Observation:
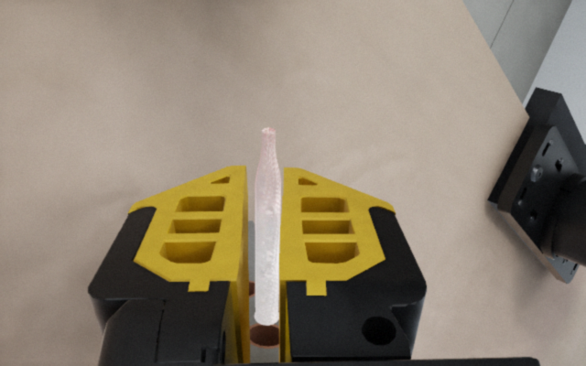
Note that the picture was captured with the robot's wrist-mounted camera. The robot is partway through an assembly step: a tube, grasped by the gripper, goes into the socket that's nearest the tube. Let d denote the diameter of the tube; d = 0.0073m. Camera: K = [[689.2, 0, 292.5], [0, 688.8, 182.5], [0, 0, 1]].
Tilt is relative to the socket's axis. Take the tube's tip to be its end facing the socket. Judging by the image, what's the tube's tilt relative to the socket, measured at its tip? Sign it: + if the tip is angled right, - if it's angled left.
4°
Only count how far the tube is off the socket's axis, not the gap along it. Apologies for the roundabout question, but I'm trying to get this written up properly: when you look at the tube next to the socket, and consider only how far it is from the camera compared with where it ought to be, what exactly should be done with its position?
Move it closer to the camera
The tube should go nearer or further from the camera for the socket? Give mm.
Nearer, 2.1 mm.
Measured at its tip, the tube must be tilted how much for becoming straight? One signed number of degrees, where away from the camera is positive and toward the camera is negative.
-11°
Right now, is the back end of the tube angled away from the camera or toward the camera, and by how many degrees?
Toward the camera, 11 degrees
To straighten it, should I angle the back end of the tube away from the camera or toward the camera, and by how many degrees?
Away from the camera, 11 degrees
